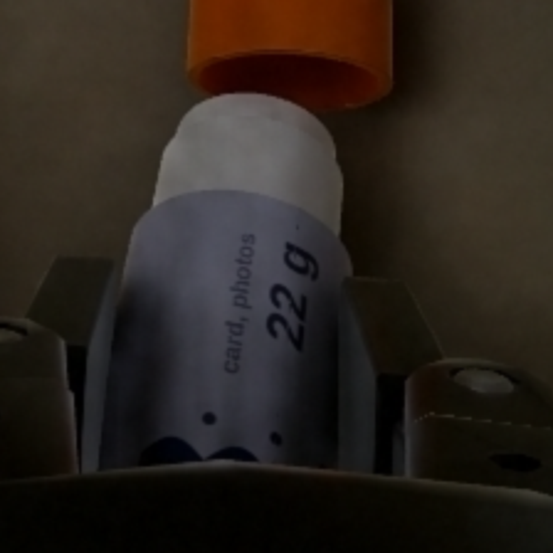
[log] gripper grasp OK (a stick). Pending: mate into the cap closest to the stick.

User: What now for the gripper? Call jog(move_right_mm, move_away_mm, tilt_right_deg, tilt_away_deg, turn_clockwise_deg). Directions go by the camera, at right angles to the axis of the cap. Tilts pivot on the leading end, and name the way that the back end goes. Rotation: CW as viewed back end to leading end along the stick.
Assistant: jog(4.1, 0.1, 4, 27, 0)
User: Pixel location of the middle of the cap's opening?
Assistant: [288, 83]
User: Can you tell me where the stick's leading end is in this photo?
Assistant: [254, 148]
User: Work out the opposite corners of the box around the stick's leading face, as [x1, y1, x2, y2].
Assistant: [176, 93, 335, 200]
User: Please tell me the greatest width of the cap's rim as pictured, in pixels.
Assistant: 184
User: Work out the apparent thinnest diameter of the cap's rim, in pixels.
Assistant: 55
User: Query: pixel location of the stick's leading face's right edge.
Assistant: [335, 157]
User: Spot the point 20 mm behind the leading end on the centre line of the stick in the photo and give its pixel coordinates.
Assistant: [237, 273]
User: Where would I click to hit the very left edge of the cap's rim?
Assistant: [196, 79]
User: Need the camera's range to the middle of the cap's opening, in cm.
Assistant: 19.0 cm
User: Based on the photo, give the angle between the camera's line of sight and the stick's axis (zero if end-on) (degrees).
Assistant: 48.6
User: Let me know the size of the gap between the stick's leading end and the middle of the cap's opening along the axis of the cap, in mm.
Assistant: 9.1
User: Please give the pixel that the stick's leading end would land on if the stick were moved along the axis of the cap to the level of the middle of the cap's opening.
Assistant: [257, 81]
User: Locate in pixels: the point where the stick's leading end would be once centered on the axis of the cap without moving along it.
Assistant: [286, 150]
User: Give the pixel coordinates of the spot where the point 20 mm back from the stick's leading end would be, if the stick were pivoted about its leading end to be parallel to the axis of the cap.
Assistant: [249, 304]
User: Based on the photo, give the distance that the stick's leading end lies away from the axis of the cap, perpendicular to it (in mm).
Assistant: 4.1
